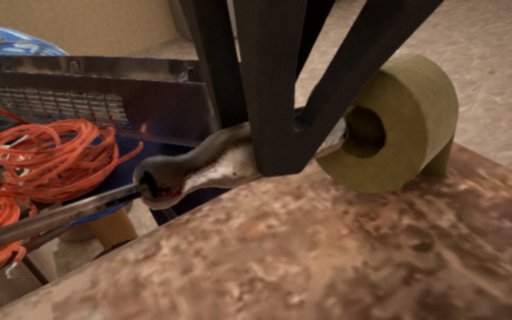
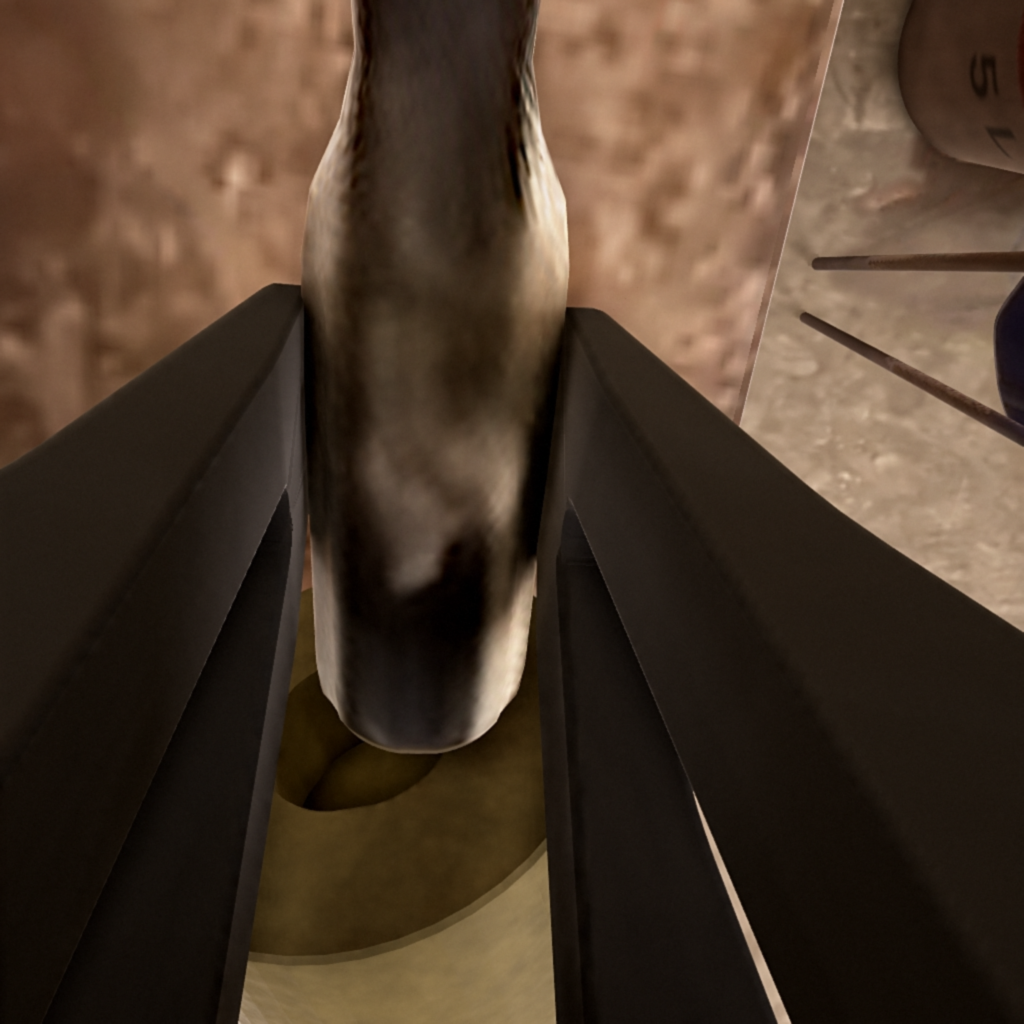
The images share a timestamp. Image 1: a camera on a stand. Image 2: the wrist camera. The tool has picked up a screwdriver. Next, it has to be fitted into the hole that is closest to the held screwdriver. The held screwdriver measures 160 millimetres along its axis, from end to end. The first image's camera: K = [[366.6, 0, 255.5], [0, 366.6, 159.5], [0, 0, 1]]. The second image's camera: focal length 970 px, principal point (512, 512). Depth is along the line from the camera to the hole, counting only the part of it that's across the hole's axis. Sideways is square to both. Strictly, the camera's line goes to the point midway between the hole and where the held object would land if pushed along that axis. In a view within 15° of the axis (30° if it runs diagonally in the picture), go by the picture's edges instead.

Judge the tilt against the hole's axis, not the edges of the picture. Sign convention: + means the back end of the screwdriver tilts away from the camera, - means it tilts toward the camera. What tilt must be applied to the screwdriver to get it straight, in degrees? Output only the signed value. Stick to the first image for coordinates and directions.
-12
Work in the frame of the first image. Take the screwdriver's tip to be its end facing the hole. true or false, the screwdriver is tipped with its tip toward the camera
true
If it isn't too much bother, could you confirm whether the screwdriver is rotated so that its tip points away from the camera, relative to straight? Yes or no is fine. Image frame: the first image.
No
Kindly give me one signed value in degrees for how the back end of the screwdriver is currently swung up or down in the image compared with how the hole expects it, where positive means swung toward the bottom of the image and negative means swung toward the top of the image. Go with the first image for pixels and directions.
-8°
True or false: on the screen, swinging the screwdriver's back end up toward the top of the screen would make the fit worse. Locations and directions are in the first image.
True
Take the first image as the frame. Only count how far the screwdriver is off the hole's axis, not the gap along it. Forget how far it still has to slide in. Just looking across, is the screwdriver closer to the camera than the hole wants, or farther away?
farther away
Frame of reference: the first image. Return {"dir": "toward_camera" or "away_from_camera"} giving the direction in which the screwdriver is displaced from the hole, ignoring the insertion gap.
{"dir": "away_from_camera"}
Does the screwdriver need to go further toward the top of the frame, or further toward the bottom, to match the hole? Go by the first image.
Further toward the bottom
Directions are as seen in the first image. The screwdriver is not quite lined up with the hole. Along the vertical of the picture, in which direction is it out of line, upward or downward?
Upward
